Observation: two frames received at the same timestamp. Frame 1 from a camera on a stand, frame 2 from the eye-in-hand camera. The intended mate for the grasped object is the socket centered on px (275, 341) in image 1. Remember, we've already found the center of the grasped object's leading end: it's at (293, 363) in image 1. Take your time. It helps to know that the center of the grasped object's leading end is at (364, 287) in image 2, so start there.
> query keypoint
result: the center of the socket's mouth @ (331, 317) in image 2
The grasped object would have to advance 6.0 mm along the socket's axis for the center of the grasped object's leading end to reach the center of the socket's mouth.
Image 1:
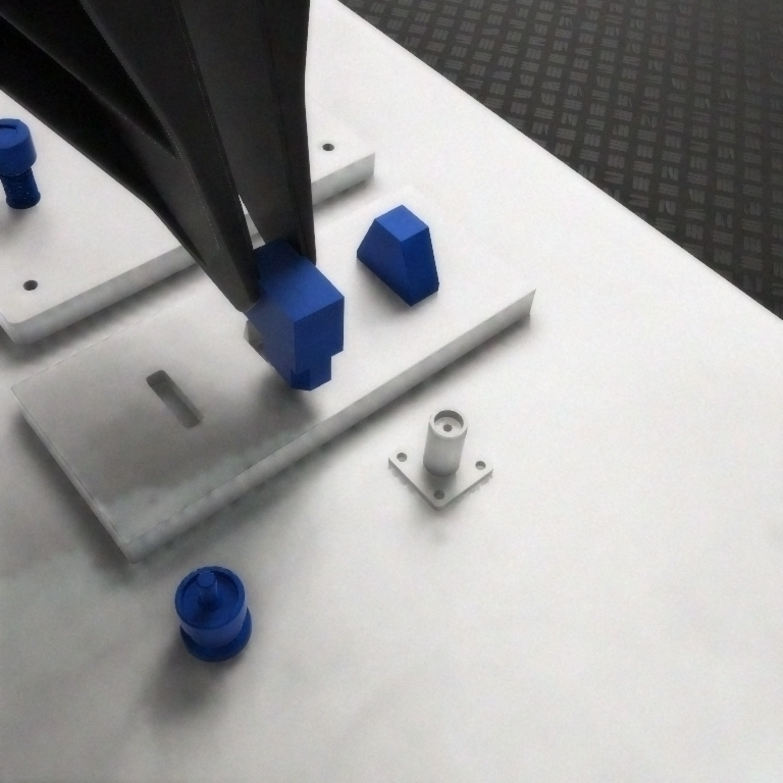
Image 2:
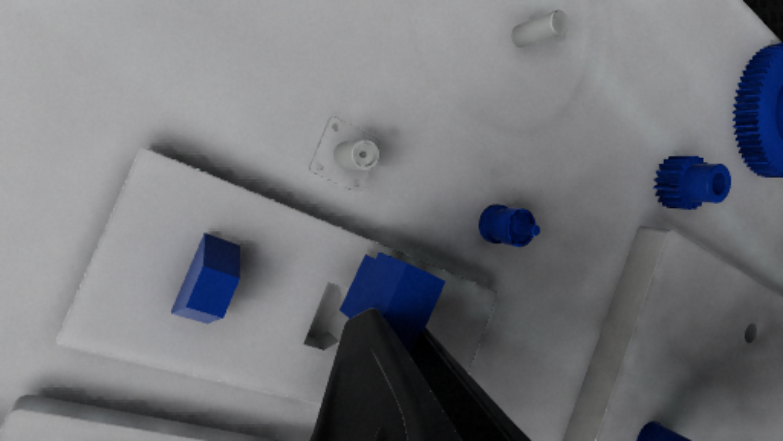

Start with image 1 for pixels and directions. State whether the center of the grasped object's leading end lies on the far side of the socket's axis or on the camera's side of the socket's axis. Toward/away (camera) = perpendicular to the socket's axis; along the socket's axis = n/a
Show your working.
Image 1: leading end at (293, 363), socket at (275, 341)
Image 2: leading end at (364, 287), socket at (331, 317)
Let g be the gap along the axis, d the offset away from image 1's camera, and s the offset to the right in image 1
s ≈ 3.9 mm
In image 1 it looks -4.9 mm out along the axis: 0.65 g + 0.76 d - 0.01 s = -4.9
In image 2 it looks -12.1 mm across the axis (down is positive): 0.97 d - 0.25 s = -12.1
Solving: g = 5.9 mm, d = -11.5 mm
So: Camera's side

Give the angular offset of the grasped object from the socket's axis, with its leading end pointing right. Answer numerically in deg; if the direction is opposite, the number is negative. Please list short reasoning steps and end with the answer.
Leading end at (293, 363)
20 mm back along its center line: (290, 300)
If it were straight, that would be at (291, 300)
The difference has a component of 0.7 px left
At about 4.97 px/mm, that's 0.7 / 4.97 = 0.1 mm
Its tail end leans asin(0.1 / 20) = 0° that way
So: 0

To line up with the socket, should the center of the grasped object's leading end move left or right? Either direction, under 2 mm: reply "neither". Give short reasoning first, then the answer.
Leading end at (293, 363), socket at (275, 341)
Gap along the axis ≈ 6.0 mm
Pushed straight in, it lands at (294, 380)
Its miss has a component of 17.0 px right
Scale that way ≈ 4.41 px/mm
Offset = 17.0 / 4.41 = 3.9 mm
So: Left

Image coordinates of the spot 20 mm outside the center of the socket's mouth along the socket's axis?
(271, 281)

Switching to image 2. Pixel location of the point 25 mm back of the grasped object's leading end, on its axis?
(405, 311)

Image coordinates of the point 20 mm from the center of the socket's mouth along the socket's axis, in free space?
(358, 339)

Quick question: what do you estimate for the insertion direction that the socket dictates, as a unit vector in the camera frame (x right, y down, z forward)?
[-0.43, -0.10, 0.90]

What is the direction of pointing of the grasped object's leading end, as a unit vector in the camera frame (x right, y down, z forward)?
[-0.43, -0.11, 0.90]

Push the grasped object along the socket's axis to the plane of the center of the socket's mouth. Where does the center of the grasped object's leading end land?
(356, 283)

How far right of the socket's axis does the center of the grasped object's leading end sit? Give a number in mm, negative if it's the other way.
7.7
